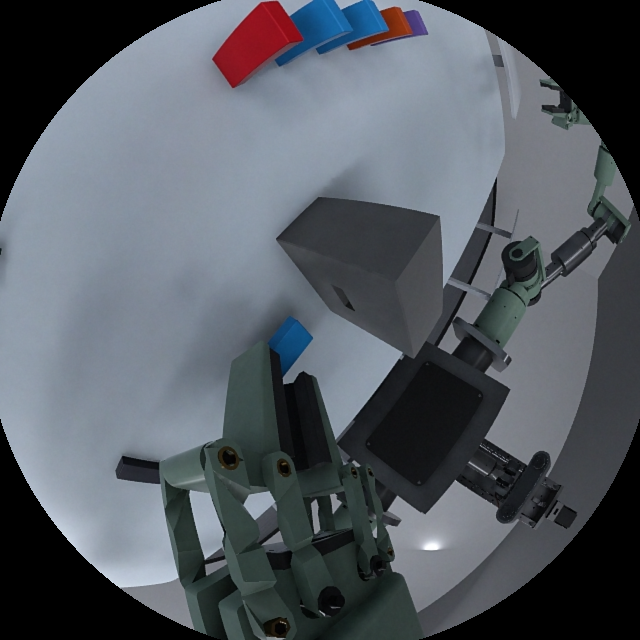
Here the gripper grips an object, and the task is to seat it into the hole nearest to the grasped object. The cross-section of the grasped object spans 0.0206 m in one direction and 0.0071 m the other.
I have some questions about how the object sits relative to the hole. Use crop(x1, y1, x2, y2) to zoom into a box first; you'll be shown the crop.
crop(240, 240, 370, 370)
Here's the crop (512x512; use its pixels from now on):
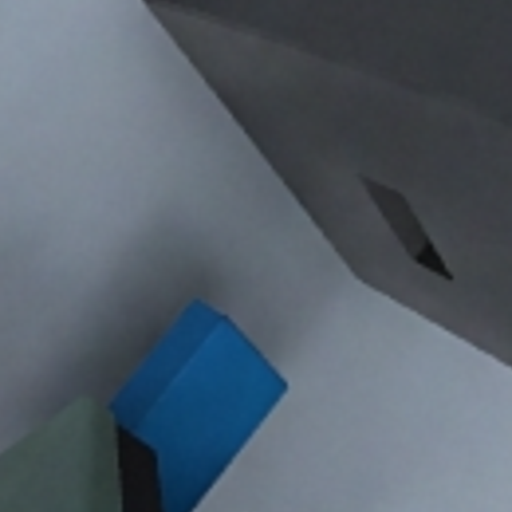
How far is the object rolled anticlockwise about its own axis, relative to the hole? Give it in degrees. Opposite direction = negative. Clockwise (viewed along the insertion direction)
-1
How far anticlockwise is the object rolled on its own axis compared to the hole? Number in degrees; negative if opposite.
-1
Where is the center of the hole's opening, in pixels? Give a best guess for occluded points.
(407, 229)
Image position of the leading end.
(245, 342)
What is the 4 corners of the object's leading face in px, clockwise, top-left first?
(194, 294), (228, 315), (292, 386), (259, 366)
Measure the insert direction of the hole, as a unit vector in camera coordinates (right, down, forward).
[0.62, -0.77, 0.14]
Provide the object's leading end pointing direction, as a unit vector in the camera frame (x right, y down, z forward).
[0.60, -0.77, 0.21]
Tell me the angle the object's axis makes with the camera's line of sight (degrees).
82 degrees
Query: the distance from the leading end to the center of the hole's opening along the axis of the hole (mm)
25.3 mm
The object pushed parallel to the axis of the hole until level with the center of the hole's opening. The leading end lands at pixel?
(356, 205)
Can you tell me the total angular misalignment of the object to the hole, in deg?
4 degrees
